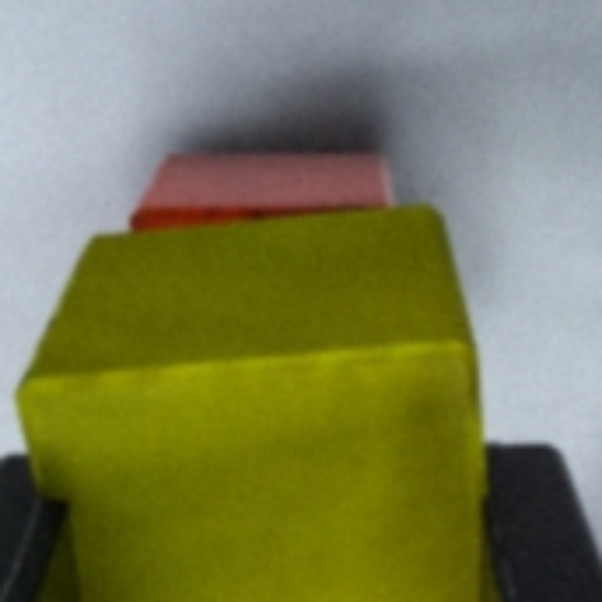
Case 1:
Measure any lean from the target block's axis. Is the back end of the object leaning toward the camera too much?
No
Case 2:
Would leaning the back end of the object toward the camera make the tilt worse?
No
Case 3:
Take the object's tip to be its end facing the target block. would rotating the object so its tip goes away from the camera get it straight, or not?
yes
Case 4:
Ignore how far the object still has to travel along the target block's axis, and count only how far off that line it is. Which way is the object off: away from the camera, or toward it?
toward
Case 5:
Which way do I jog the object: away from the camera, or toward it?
away
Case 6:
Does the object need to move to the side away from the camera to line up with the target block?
Yes
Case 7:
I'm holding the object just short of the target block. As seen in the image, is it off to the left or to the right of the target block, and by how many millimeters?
To the right, 2.3 mm
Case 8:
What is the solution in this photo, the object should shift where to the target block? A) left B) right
A
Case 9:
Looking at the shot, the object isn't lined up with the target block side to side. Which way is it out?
Right
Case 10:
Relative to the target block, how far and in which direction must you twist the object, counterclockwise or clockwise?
Twist it 6° clockwise.
